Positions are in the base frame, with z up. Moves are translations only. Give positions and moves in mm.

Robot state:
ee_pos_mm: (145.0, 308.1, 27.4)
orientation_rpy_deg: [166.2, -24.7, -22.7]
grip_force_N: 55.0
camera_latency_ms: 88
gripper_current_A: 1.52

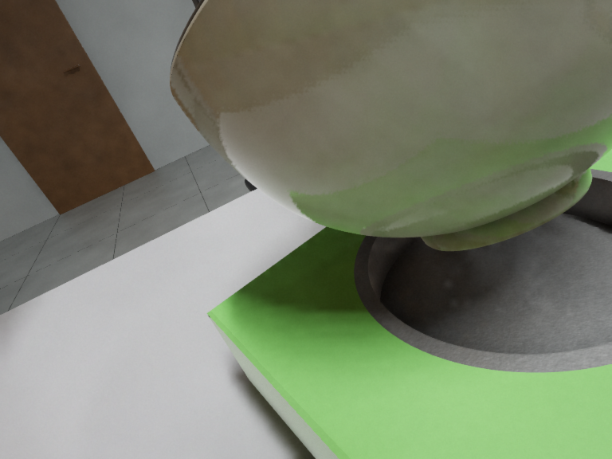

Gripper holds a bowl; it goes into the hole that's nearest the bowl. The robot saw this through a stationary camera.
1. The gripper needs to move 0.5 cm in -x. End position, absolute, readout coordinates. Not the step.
(140.0, 308.1, 27.4)

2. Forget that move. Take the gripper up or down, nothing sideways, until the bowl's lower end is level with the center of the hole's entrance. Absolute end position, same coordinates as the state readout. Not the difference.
(145.0, 308.1, 17.7)
